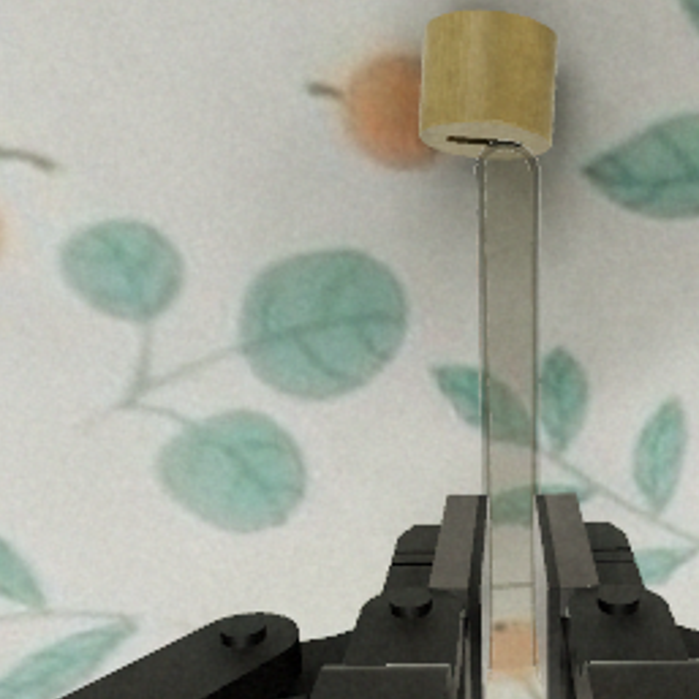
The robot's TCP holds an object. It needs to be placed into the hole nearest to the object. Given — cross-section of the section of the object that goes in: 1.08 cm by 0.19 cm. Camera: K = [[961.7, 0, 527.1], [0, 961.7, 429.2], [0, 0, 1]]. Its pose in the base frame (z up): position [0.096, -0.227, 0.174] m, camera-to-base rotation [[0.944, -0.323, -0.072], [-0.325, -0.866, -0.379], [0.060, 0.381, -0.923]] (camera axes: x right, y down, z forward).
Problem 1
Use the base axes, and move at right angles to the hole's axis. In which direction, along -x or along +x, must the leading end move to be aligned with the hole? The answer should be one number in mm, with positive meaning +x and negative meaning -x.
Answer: -4
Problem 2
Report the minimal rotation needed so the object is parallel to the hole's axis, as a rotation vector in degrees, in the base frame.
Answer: [1, -2, -3]
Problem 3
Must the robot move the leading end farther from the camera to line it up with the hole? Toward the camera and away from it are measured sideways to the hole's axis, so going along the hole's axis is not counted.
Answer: Yes
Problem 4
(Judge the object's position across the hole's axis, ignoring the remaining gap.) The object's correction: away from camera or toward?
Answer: Away from the camera.
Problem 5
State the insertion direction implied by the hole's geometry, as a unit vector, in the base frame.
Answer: [0.38, 0.85, -0.35]
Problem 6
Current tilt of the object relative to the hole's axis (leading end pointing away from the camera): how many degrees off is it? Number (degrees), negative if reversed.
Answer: 1.4
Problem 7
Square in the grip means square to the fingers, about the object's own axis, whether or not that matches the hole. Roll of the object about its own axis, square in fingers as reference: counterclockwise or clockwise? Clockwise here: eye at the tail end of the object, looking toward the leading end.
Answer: Clockwise
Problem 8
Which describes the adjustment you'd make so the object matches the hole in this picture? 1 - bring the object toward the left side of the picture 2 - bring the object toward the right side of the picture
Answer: 1
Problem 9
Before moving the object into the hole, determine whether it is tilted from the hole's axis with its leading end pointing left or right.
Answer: Left
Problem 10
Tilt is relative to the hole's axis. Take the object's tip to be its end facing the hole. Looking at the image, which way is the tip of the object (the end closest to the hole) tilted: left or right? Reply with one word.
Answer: left
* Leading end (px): (507, 140)
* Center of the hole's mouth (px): (485, 142)
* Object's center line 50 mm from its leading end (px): (509, 445)
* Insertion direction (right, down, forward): [0.06, -1.00, -0.03]
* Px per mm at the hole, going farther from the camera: 1.6
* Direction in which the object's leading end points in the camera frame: [-0.01, -1.00, 0.00]
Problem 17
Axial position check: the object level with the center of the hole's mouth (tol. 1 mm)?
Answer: Yes
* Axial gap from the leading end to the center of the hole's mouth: 1 mm
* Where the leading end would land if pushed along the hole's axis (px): (507, 136)
